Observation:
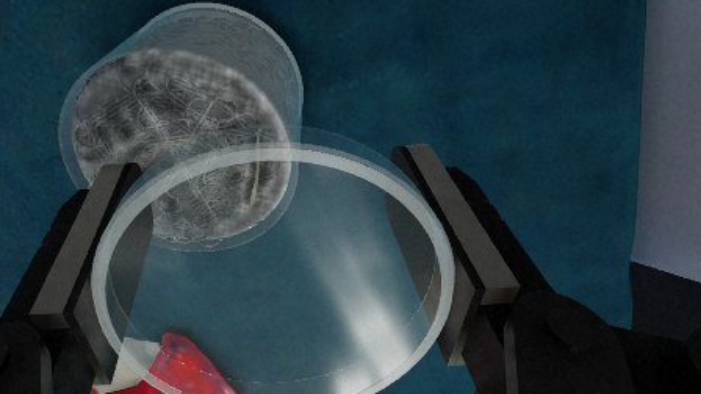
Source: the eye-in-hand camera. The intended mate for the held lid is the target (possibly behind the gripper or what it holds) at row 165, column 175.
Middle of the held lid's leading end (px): [272, 273]
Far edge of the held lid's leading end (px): [231, 380]
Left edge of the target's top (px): [55, 129]
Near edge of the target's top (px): [200, 53]
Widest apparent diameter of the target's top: 249 px
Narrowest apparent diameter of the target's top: 195 px
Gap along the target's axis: 25.3 mm
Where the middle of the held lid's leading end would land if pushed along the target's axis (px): [281, 186]
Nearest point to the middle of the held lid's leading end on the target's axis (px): [134, 245]
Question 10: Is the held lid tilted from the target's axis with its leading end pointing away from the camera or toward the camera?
Away
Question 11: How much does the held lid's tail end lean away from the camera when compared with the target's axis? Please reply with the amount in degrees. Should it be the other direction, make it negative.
-7
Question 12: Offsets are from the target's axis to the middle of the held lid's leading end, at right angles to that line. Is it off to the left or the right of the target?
right
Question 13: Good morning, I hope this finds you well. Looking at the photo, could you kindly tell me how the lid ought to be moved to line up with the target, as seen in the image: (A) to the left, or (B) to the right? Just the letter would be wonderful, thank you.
A
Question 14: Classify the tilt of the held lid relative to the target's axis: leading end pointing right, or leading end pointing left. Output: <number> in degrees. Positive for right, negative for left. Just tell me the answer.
-6
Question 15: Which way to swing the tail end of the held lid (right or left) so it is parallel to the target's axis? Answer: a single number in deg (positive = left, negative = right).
6
